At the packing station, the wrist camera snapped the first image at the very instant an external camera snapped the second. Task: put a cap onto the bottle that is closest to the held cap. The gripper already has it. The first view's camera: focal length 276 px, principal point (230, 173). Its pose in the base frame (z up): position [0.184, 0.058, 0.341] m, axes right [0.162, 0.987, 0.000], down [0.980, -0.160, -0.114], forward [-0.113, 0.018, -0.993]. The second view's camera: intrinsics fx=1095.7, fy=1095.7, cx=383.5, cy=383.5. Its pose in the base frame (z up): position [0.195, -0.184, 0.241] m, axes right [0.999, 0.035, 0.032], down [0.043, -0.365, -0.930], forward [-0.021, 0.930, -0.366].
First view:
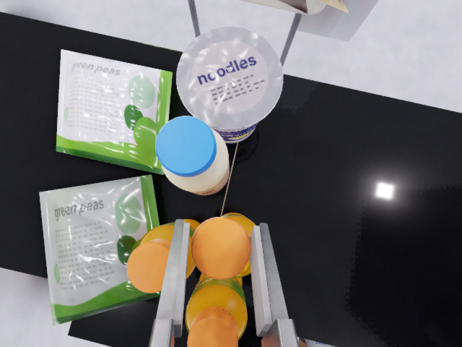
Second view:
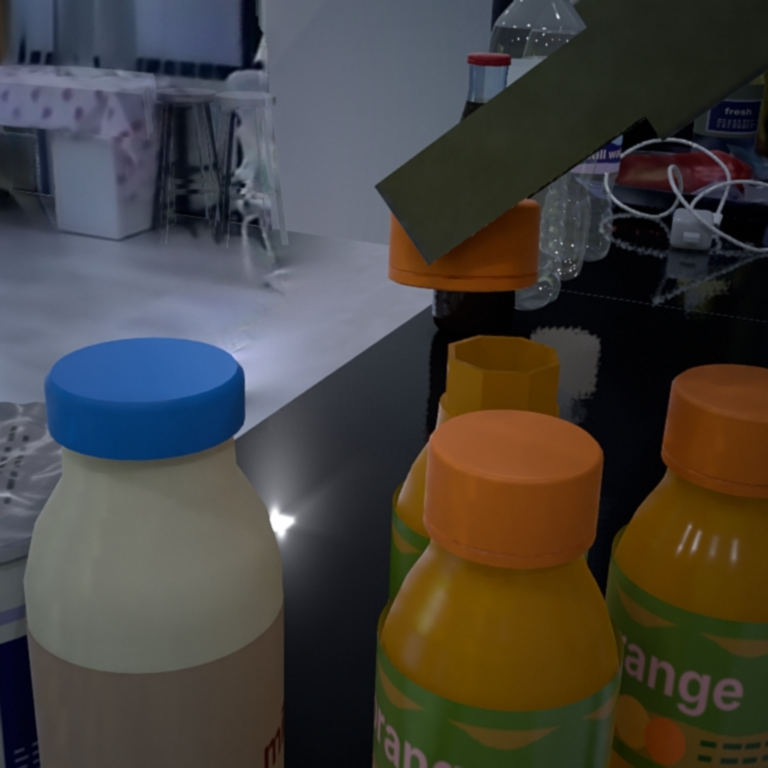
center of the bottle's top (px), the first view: (235, 255)
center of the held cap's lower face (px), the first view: (218, 244)
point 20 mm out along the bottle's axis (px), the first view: (235, 261)
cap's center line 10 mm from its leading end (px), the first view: (220, 246)
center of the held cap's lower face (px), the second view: (462, 281)
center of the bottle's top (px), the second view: (503, 353)
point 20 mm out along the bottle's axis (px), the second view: (509, 270)
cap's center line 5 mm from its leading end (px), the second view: (463, 258)
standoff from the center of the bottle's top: 19.3 mm
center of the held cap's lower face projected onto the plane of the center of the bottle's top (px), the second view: (457, 364)
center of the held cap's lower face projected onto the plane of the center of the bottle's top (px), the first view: (219, 240)
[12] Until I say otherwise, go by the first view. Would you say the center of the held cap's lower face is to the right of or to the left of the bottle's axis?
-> left
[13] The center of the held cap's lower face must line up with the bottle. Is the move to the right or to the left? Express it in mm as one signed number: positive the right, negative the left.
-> 10.0
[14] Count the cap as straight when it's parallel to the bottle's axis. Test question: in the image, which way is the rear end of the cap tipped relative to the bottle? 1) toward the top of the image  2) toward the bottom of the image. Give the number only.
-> 1
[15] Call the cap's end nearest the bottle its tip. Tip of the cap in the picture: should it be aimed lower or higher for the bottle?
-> higher
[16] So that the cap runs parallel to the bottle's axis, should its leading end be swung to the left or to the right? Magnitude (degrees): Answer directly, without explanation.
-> right, 8.2 degrees
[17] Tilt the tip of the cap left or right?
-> Right
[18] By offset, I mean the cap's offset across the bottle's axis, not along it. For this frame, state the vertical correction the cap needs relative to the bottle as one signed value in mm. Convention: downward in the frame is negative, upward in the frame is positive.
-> -9.4 mm
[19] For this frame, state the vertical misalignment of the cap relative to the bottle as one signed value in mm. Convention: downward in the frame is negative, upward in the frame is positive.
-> +9.4 mm
